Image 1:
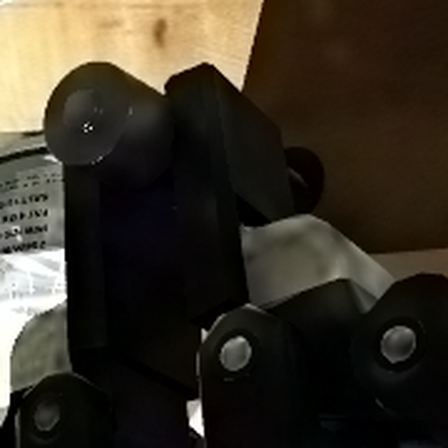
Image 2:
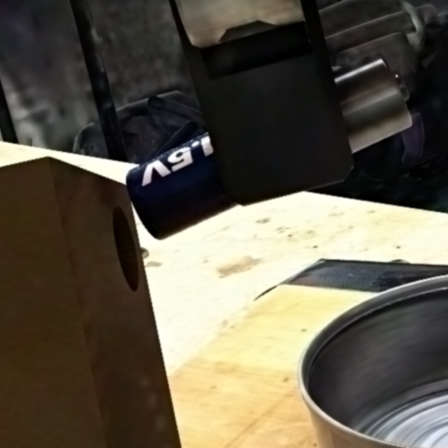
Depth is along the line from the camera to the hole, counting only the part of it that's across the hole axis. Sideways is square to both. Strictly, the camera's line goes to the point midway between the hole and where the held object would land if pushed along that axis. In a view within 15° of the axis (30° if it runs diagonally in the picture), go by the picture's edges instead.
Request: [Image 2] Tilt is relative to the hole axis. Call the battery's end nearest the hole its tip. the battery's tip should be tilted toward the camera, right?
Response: yes
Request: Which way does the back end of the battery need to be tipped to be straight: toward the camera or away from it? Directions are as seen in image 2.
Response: The back end needs to be tipped away from the camera.
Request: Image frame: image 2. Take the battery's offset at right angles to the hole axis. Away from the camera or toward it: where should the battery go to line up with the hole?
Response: Away from it
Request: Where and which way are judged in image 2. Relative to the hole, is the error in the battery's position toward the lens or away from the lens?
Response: Toward the lens
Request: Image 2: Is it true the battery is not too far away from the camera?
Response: Yes
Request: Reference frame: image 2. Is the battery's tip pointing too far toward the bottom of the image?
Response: Yes
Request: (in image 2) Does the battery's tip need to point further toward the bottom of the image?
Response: No
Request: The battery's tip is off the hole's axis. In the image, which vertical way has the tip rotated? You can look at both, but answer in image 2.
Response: Down
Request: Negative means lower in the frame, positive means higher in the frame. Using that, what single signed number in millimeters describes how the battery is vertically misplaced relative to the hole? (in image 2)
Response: +7 mm
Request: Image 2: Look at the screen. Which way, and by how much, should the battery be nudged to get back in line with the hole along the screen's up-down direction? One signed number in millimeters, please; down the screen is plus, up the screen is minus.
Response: +7 mm
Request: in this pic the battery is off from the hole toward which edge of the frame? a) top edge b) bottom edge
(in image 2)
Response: a
